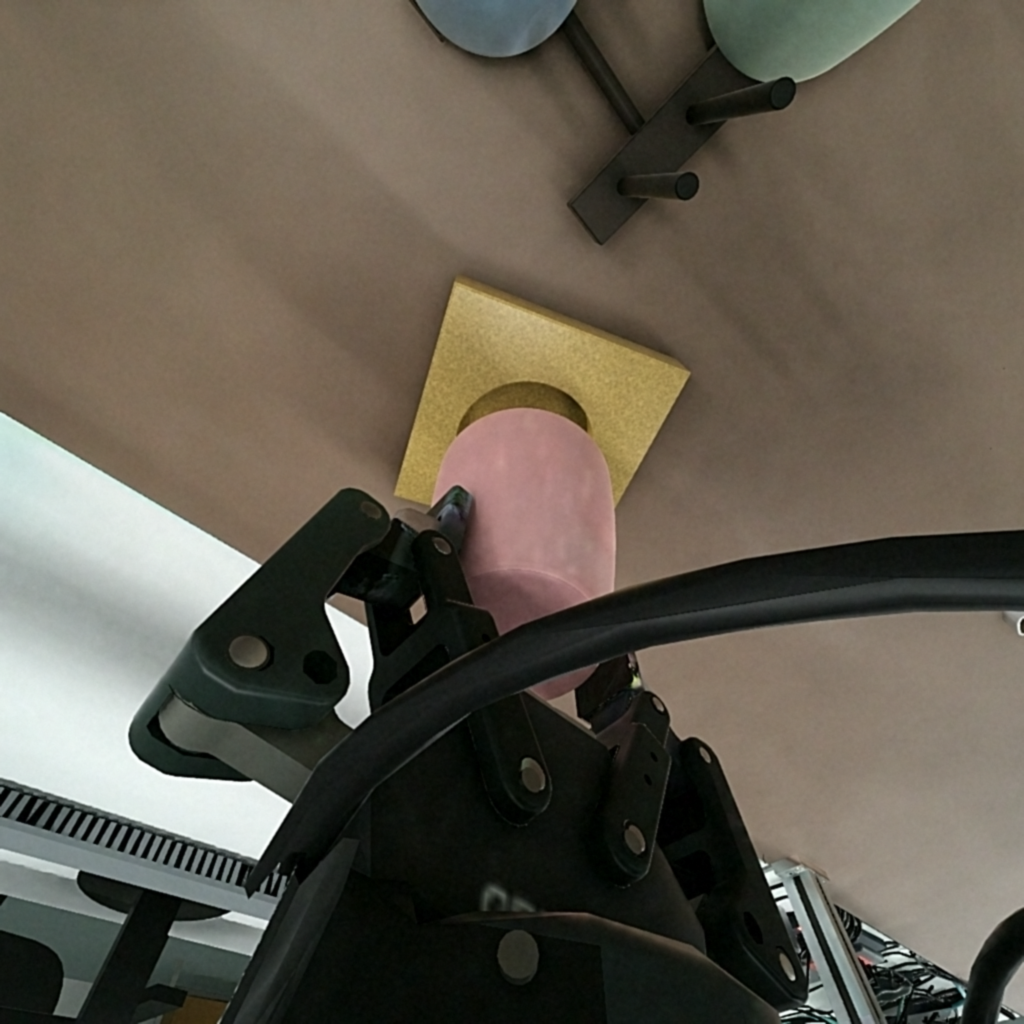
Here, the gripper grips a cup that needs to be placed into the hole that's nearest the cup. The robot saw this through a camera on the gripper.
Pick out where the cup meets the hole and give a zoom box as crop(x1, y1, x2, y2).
crop(320, 290, 800, 770)
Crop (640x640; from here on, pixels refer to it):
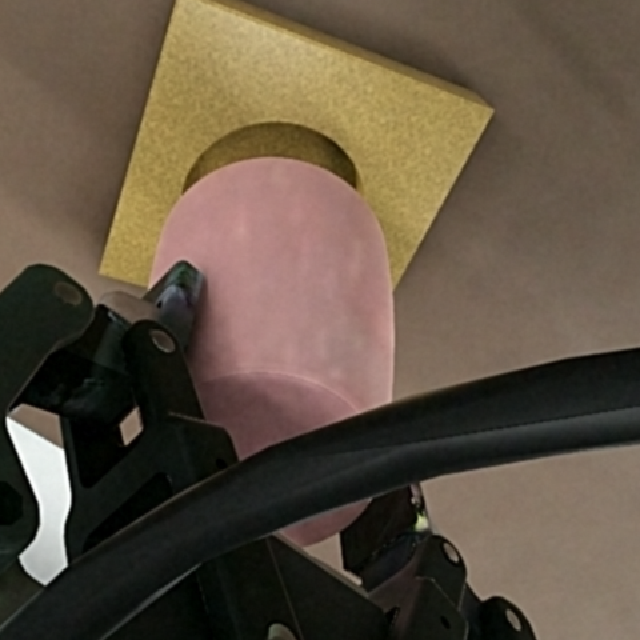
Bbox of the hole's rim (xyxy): [179, 121, 364, 290]
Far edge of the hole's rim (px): [281, 290]
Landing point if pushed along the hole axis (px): [262, 190]
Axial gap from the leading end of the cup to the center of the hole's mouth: 67.6 mm
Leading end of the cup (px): [271, 268]
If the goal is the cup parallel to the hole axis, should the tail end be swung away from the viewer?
Yes
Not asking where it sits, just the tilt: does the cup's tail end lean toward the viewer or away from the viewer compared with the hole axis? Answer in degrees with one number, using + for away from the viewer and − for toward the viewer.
-6
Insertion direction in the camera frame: [-0.04, -0.54, 0.84]
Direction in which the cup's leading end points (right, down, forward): [0.04, -0.46, 0.89]
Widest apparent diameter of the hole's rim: 186 px
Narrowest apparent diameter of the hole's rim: 168 px
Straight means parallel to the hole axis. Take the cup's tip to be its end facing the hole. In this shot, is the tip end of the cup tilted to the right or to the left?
It's tilted to the right.
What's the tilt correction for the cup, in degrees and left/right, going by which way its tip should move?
4° left
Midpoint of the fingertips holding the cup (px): [274, 355]
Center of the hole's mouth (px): [272, 212]
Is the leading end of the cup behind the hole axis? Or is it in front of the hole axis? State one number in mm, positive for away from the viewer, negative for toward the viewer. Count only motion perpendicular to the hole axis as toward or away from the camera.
-11.2
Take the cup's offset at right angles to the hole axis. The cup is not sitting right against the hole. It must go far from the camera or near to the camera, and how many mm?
Far from the camera, by 11.2 mm.
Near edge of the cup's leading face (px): [258, 156]
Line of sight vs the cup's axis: 25°
